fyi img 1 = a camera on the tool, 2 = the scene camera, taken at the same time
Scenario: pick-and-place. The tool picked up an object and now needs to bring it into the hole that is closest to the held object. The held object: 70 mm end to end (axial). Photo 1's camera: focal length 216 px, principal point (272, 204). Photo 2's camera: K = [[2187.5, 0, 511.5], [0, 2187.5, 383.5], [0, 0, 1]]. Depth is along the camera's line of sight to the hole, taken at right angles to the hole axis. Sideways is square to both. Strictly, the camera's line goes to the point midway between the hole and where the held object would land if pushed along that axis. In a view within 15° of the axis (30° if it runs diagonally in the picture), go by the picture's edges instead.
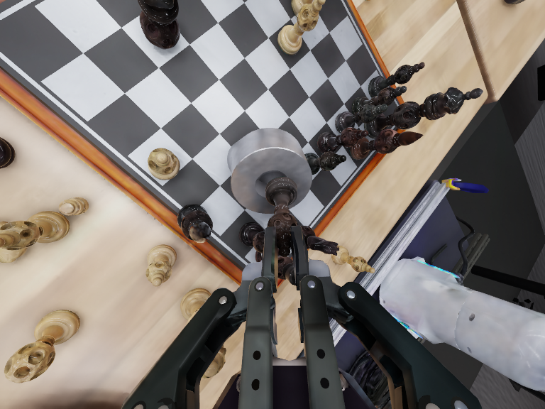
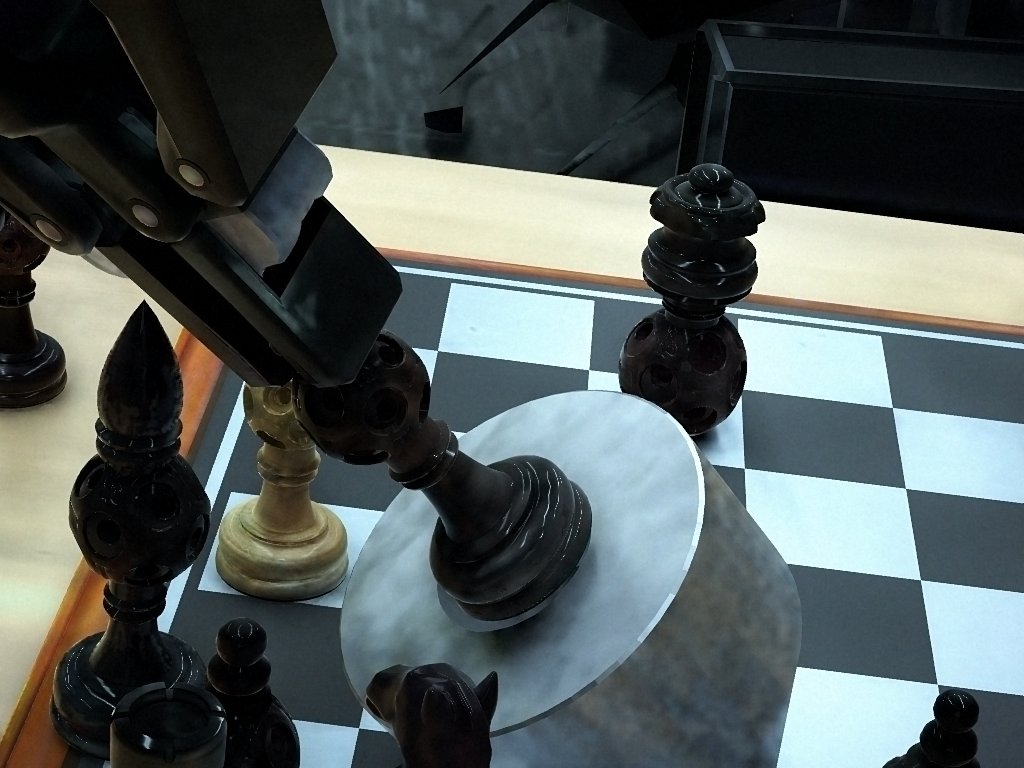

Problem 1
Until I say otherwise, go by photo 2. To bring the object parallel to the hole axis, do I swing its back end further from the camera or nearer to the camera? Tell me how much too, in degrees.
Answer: nearer, 5°

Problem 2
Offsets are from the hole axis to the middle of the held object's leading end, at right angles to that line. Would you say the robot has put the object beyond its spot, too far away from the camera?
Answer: No

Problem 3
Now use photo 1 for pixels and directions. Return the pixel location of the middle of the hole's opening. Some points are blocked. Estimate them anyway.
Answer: (272, 184)

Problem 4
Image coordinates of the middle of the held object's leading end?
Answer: (281, 189)

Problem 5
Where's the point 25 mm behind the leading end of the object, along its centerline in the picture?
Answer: (282, 208)

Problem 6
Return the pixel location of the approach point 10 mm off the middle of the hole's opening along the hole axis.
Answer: (273, 191)

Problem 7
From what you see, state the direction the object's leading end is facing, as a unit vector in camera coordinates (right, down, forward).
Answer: [-0.01, -0.68, 0.73]

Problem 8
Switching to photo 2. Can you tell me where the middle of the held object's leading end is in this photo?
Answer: (525, 552)

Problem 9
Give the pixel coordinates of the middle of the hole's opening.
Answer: (513, 555)

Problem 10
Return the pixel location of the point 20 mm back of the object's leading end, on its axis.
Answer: (454, 483)

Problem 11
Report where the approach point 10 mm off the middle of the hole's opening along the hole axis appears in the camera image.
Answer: (484, 522)

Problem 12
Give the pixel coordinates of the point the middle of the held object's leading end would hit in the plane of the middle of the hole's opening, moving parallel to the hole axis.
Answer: (541, 570)

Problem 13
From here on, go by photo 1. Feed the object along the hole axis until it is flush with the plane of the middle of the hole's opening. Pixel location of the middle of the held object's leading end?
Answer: (280, 185)
